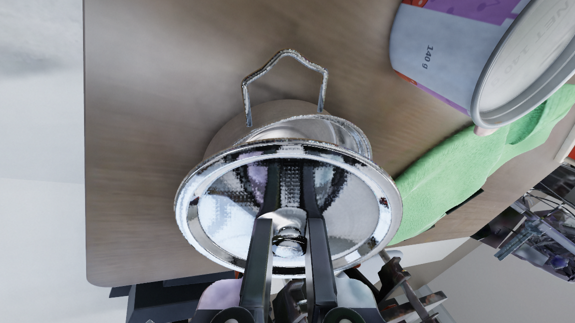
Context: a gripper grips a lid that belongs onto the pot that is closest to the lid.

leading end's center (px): (289, 224)
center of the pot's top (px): (293, 197)
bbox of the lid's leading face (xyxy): [194, 151, 383, 267]
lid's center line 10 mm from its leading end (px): (289, 244)
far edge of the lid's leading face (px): (308, 266)
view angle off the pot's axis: 53°
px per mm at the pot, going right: 1.8
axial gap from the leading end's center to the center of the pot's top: 20 mm
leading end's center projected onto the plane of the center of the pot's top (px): (276, 194)
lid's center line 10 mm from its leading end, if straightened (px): (297, 242)
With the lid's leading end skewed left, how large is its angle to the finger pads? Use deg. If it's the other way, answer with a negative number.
0
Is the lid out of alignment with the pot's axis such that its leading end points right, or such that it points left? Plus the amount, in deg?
20° right
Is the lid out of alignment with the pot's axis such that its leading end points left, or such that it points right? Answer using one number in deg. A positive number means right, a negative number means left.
20
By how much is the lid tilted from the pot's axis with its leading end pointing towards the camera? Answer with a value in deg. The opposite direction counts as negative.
-7
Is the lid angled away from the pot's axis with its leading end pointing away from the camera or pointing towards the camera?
away
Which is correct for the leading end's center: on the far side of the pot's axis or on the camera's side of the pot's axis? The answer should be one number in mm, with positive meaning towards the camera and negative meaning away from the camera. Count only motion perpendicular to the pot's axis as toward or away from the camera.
9
